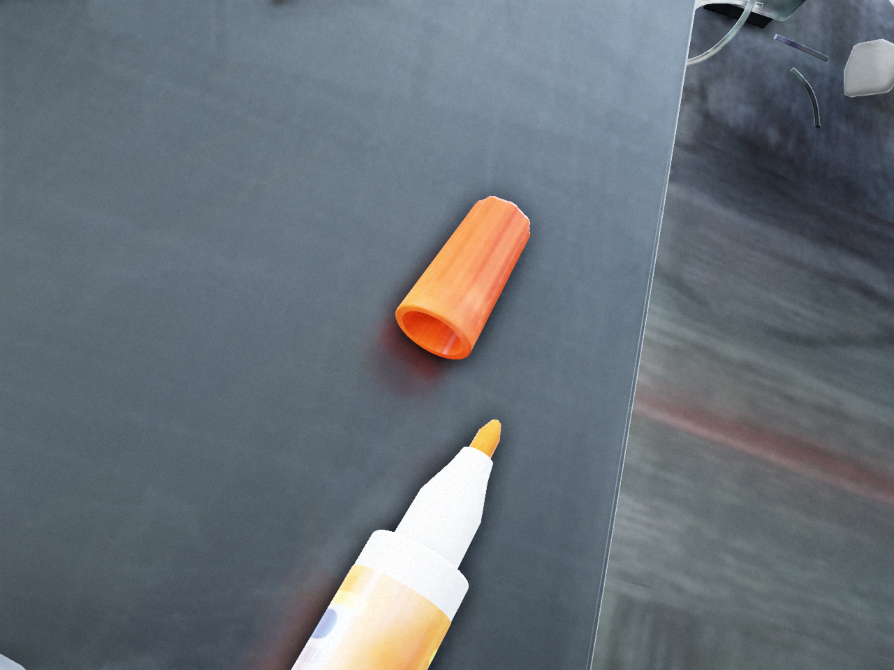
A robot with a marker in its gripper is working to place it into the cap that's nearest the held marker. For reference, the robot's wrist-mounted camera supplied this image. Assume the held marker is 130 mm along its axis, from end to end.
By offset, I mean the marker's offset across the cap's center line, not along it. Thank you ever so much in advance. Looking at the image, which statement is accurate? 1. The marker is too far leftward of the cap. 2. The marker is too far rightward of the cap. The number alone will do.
2
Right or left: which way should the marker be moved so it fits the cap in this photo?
left
